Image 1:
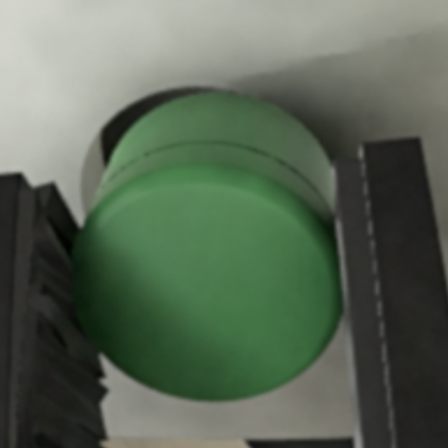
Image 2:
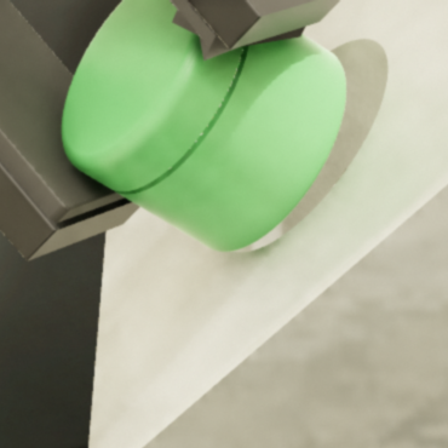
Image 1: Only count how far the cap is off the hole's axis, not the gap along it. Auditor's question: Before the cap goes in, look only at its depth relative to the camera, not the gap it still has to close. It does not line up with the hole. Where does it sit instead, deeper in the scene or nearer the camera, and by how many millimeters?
Nearer the camera, 2 mm
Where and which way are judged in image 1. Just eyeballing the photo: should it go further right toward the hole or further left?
It should go further left.
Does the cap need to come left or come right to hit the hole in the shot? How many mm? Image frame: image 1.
Left, 2 mm
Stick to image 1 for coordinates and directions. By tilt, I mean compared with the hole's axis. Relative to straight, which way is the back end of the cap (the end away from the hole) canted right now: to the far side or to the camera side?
Camera side
